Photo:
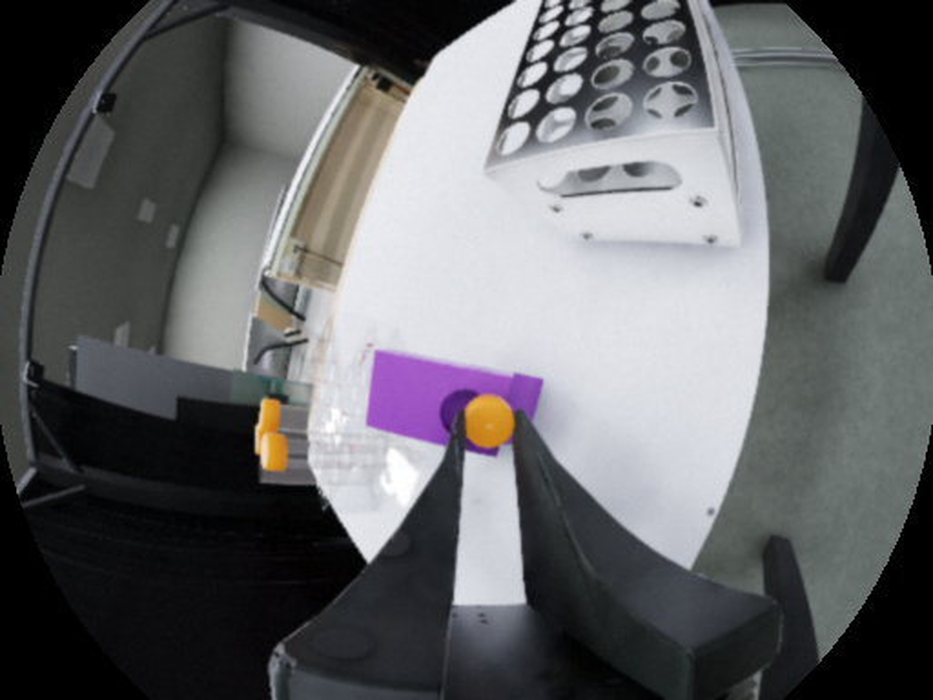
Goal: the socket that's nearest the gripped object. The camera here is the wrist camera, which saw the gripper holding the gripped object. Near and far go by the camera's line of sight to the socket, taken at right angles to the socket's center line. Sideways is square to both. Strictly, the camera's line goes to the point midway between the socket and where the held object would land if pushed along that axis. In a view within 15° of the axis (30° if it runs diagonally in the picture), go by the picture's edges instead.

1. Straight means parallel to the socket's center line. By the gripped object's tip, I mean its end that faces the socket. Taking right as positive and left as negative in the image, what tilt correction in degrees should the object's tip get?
9.8°

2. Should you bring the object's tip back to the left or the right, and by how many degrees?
The right, 9.8°

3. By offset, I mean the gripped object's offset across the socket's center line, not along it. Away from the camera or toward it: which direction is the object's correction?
Away from the camera.

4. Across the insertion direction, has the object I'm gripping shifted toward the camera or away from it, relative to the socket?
It has shifted toward the camera.

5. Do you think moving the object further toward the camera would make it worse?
Yes

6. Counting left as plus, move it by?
9 mm

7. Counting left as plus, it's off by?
-9 mm
